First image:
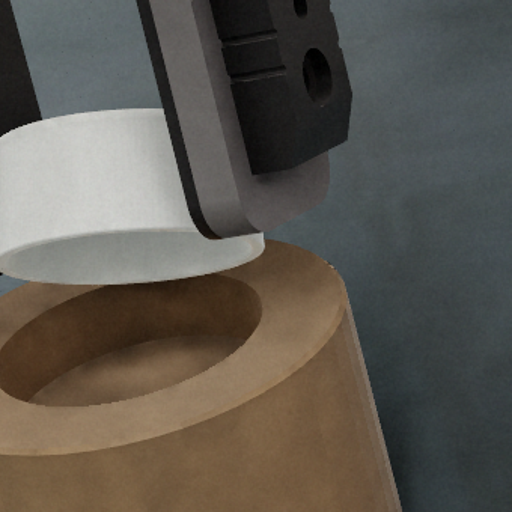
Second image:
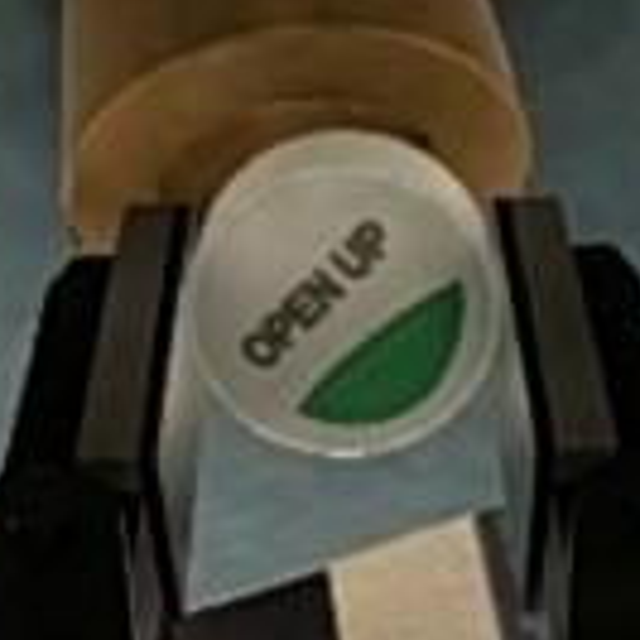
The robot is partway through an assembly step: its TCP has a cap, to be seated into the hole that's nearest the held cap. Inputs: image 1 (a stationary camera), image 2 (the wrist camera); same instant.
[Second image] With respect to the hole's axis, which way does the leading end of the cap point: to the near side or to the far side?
far side
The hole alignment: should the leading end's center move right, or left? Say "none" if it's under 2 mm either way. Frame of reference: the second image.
left
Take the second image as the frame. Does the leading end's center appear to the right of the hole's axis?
yes
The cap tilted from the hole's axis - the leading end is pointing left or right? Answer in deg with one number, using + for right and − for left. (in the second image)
4
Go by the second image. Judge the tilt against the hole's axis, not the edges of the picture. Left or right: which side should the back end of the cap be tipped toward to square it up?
Right
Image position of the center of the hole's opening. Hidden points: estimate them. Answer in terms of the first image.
(127, 337)
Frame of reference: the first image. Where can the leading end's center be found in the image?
(128, 257)
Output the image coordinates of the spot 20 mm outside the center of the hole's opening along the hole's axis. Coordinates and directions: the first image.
(83, 183)
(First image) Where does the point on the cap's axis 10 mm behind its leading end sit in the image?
(123, 172)
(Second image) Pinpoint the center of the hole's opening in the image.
(301, 200)
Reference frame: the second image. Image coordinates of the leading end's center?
(344, 273)
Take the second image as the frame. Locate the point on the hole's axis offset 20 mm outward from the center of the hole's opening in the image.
(326, 350)
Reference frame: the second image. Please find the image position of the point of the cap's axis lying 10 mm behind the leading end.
(343, 303)
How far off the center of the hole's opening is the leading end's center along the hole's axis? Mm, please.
10.4 mm
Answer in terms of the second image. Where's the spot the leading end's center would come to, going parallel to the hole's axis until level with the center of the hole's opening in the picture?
(331, 198)
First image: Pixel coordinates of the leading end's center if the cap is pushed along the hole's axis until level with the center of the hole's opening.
(151, 338)
